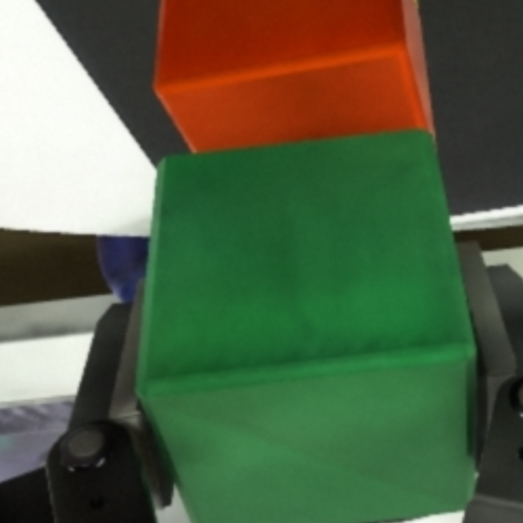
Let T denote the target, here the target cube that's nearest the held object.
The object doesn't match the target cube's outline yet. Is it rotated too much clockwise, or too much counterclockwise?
It's rotated too much clockwise.

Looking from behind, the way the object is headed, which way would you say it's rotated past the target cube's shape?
Clockwise.

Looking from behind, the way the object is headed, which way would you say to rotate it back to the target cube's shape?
Counterclockwise.

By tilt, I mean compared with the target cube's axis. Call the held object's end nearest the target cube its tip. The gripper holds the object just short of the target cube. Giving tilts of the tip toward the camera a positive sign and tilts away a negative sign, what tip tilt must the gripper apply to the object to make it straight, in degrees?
+12°

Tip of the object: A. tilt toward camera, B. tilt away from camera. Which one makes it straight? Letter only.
A

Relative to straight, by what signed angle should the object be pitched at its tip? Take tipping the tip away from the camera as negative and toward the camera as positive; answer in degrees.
+12°
